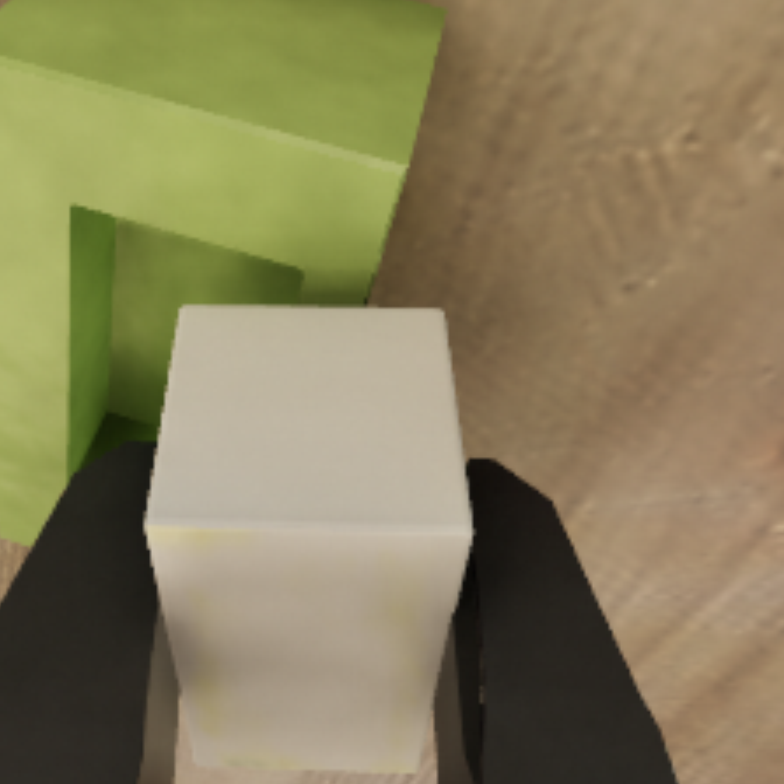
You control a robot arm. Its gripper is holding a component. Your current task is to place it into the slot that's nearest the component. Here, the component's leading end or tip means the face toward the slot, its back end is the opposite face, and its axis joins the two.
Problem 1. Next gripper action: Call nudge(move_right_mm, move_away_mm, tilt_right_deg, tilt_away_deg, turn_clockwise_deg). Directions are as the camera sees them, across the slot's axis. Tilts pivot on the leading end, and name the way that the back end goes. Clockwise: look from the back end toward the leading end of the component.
nudge(-21.9, 5.9, -13, -1, 9)

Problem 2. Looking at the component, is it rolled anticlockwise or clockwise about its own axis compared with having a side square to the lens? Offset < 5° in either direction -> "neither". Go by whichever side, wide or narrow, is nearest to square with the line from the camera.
neither
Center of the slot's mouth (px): (167, 395)
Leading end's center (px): (309, 458)
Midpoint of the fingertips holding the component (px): (312, 503)
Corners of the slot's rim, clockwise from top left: (69, 202), (305, 269), (242, 542), (67, 487)
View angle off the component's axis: 56°
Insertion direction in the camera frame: [0.24, -0.59, 0.77]
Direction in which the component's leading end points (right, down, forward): [0.03, -0.66, 0.75]
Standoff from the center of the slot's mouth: 6.1 mm
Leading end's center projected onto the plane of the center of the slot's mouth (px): (319, 424)
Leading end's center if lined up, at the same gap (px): (153, 427)
